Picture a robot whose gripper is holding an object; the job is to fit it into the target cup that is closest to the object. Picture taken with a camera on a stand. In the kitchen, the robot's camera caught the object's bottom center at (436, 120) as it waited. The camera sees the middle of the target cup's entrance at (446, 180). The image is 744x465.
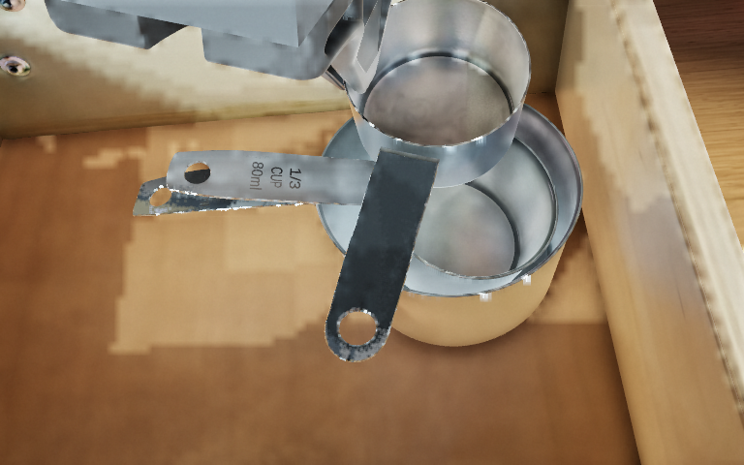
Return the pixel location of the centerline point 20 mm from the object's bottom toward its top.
(438, 85)
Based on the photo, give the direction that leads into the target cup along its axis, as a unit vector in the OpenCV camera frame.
[0.09, 0.52, 0.85]
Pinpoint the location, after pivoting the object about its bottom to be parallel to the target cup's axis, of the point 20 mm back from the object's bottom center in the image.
(436, 78)
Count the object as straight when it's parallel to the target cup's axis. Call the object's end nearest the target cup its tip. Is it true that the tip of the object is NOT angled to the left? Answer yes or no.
no
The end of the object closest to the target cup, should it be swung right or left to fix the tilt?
It should be swung right.
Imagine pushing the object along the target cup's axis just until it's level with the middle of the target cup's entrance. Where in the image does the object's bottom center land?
(436, 129)
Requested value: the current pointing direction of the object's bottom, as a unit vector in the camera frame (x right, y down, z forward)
[0.05, 0.41, 0.91]
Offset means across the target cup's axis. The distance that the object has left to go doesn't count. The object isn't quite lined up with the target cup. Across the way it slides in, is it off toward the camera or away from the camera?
away
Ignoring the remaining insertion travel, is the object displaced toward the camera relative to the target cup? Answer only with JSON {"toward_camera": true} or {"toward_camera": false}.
{"toward_camera": false}
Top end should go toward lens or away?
away
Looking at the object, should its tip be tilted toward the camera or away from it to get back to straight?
toward
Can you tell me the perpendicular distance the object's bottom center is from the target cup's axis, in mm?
21.7
